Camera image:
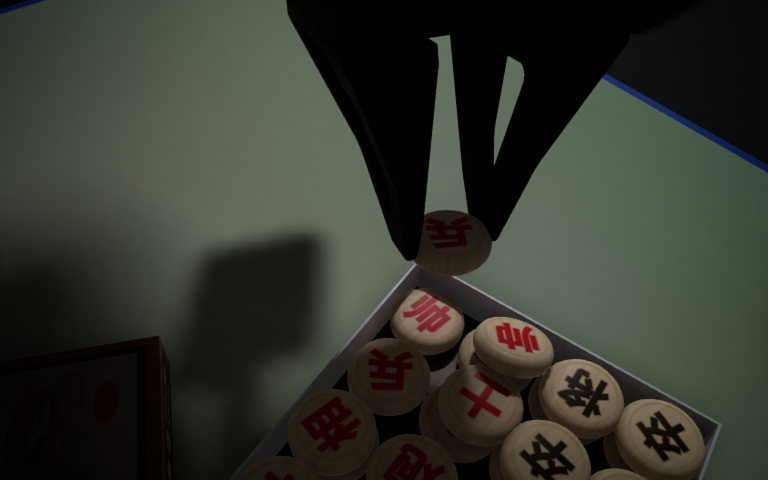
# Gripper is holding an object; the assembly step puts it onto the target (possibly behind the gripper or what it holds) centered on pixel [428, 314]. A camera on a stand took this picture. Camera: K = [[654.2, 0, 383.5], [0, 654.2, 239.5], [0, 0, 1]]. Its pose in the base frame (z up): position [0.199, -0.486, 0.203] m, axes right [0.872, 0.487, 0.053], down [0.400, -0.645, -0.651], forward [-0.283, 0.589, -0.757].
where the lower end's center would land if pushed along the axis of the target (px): (435, 314)
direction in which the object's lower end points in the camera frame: [0.00, 0.76, 0.65]

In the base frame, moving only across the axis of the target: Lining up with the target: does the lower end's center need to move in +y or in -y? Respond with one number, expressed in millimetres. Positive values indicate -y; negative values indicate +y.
+1
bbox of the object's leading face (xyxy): [408, 226, 487, 279]
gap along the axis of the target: 35 mm

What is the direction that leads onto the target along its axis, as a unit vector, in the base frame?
[0.00, 0.00, -1.00]
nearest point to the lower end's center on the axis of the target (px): (439, 251)

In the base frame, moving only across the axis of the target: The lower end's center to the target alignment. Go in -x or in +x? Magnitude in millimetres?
-x, 2 mm
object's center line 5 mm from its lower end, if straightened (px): (449, 241)
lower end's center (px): (447, 251)

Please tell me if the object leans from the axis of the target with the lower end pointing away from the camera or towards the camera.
towards

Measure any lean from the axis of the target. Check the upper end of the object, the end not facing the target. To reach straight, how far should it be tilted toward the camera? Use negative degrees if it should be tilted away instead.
8°

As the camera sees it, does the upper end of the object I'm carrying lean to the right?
No

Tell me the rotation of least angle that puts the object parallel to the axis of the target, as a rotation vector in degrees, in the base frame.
[6, 7, 0]
